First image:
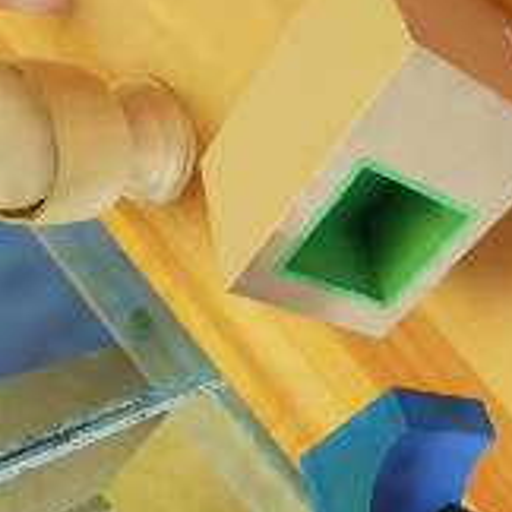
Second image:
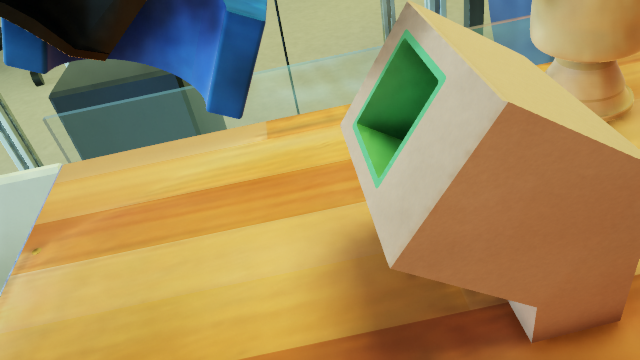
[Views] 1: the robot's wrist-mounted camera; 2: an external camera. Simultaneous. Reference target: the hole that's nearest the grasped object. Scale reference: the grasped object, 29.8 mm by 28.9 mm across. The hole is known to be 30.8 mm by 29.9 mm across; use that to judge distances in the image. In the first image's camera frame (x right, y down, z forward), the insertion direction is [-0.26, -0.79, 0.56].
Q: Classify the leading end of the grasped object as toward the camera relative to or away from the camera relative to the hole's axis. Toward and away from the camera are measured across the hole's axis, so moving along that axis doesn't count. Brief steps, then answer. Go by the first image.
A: The first image: leading end at [390, 427], hole at [376, 242]
The second image: leading end at [255, 51], hole at [392, 105]
Let g be the gap along the axis, d the offset away from the first image's camera, and s the offset to the right in the first image
s ≈ -9.3 mm
In the first image it looks 37.2 mm out along the axis: 0.72 g + 0.69 d + 0.03 s = 37.2
In the second image it looks -0.1 mm across the axis (down is positive): 0.51 d + 0.86 s = -0.1
Solving: g = 37.2 mm, d = 15.5 mm
Answer: Away
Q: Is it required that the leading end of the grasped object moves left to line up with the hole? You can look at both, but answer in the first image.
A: No
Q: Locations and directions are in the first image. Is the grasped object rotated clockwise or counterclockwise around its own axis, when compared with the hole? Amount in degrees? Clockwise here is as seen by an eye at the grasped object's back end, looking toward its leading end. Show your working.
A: Across its leading end, its midline runs from [345, 460] to [440, 390]
Matched to the hole, that would run from [349, 460] to [437, 390]
So it's rolled about 4° clockwise
Answer: Clockwise, 4°
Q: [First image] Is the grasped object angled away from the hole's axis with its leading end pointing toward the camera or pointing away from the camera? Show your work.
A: Leading end at [390, 427]
10 mm back along its center line: [406, 469]
If it were straight, that would be at [403, 467]
The difference has a component of 3.5 px away from the camera
At about 2.29 px/mm, that's 3.5 / 2.29 = 1.5 mm
Its back end leans asin(1.5 / 10) = 9° that way, so its leading end points toward the camera
Answer: Toward
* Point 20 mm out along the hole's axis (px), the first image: [399, 309]
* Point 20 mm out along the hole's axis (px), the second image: [327, 79]
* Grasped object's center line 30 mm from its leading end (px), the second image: [145, 22]
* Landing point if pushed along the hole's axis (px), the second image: [369, 95]
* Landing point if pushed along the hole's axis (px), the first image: [352, 298]
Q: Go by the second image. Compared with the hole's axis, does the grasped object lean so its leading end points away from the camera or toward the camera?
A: Toward
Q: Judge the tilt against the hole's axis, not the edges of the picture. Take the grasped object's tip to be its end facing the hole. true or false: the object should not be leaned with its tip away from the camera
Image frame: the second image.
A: false
